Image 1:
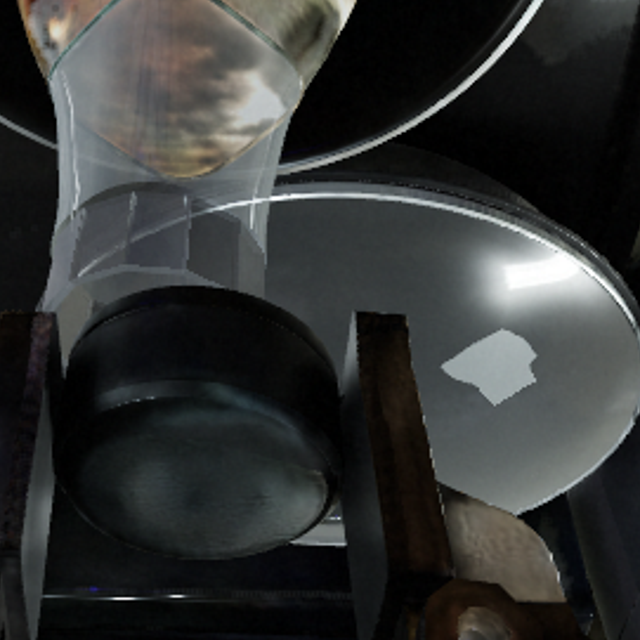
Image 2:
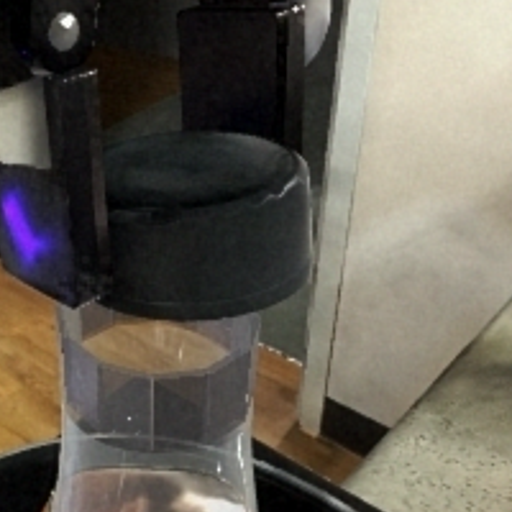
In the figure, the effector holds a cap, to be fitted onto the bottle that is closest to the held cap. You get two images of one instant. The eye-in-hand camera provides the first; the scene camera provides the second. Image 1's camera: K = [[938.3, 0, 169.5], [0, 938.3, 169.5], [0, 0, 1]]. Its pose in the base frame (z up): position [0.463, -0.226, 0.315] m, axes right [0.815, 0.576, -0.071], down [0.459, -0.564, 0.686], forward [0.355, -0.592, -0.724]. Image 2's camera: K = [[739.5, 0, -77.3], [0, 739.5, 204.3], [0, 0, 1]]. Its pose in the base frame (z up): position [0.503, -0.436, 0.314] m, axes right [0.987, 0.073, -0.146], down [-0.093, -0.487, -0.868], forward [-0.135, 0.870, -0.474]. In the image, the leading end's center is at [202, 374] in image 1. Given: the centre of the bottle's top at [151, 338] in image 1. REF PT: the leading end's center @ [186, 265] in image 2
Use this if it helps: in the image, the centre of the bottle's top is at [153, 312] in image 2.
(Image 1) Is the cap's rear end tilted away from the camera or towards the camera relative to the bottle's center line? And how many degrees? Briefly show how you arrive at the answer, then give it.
If it were straight, the cap would be seen about 56° from end-on
It's seen about 48° from end-on
Its rear end leans 56 - 48 = 8° towards the camera, so its leading end points away from the camera
Answer: towards, 8 degrees
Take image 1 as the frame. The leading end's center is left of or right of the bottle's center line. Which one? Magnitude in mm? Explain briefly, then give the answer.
Leading end at [202, 374], bottle at [151, 338]
Gap along the axis ≈ 6.0 mm
Pushed straight on, it lands at [204, 341]
Its miss has a component of 53.0 px right
Scale that way ≈ 6.52 px/mm
Offset = 53.0 / 6.52 = 8.1 mm
Answer: right, 8.1 mm
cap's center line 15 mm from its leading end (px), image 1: [199, 458]
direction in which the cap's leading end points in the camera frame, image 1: [0.06, -0.59, 0.81]
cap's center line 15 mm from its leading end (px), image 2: [179, 188]
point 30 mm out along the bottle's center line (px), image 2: [153, 160]
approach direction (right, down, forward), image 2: [0.15, 0.87, 0.47]
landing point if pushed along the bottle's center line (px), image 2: [185, 293]
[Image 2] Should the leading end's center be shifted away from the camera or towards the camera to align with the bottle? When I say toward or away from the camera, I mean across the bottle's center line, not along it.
towards
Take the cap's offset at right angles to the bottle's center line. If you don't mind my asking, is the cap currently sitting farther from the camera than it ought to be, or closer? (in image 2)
farther
